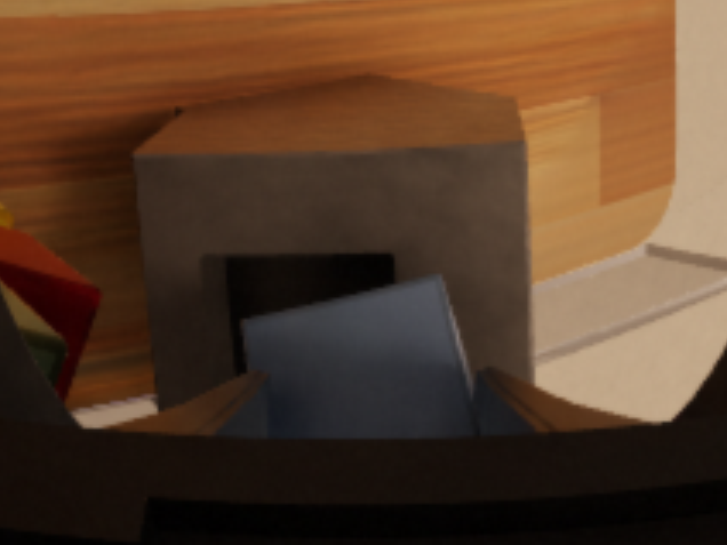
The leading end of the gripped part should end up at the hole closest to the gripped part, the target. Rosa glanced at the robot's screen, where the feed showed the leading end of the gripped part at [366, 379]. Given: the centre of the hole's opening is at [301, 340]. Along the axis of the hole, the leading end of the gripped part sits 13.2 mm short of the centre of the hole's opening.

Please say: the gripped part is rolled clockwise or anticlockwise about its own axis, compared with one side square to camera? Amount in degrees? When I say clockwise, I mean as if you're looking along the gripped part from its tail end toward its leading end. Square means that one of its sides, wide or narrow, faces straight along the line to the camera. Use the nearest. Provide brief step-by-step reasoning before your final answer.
Across its leading end, its midline runs from [269, 400] to [465, 354]
Square to the camera, that would run from [264, 371] to [468, 383]
So it's rolled about 19° anticlockwise
Answer: Anticlockwise, 19°
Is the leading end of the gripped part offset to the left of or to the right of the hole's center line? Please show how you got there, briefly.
Leading end at [366, 379], hole at [301, 340]
Gap along the axis ≈ 13.2 mm
Pushed straight in, it lands at [373, 344]
Its miss has a component of 70.4 px to the right
Scale that way ≈ 6.38 px/mm
Offset = 70.4 / 6.38 = 11.0 mm
Answer: Right
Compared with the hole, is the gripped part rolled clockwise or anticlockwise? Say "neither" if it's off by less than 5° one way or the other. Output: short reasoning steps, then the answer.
Across its leading end, its midline runs from [269, 400] to [465, 354]
Matched to the hole, that would run from [265, 381] to [468, 373]
So it's rolled about 12° anticlockwise
Answer: Anticlockwise
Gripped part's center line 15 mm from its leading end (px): [363, 426]
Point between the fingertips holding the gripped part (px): [367, 393]
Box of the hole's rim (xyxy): [199, 252, 403, 419]
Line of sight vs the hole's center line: 25°
